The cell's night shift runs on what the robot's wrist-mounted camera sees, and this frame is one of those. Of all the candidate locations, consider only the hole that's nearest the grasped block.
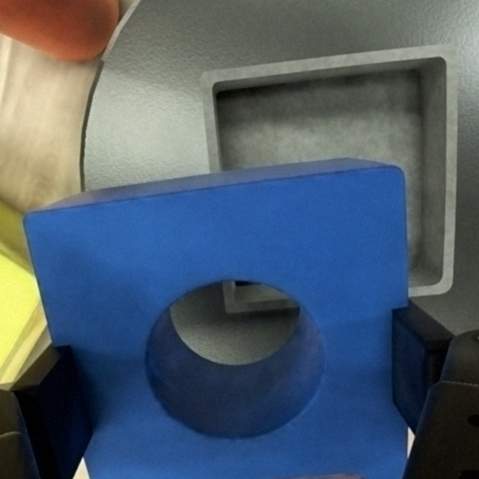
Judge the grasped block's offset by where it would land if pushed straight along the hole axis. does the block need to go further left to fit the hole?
no
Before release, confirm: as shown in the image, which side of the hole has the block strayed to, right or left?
Left
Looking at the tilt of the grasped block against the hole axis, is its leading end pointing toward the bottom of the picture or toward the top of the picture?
Up
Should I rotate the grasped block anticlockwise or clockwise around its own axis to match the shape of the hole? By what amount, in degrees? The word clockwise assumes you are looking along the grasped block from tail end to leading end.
1 degree clockwise
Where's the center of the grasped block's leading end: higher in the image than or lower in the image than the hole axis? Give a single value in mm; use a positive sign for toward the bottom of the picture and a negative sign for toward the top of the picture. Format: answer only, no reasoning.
31.0
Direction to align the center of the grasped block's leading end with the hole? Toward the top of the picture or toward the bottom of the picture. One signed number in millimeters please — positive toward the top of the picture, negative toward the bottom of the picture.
31.0
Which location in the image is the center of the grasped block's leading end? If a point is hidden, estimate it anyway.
(233, 304)
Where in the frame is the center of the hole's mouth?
(333, 188)
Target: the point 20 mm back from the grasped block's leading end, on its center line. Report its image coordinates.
(233, 331)
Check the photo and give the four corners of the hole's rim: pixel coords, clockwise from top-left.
(210, 81), (447, 54), (444, 284), (233, 303)
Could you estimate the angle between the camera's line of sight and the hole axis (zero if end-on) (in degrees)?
11
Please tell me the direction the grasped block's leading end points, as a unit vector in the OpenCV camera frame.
[0.00, -0.30, 0.95]
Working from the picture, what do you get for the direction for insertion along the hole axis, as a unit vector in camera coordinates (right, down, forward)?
[0.02, -0.26, 0.96]
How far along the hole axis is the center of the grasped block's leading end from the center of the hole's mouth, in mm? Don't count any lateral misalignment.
Unclear from nearly end-on: about 25 to 43 mm. A look from the side would settle it.
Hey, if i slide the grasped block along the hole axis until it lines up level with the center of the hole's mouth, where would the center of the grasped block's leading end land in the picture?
(235, 274)
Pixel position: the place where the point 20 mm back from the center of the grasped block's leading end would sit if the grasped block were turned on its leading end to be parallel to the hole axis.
(231, 328)
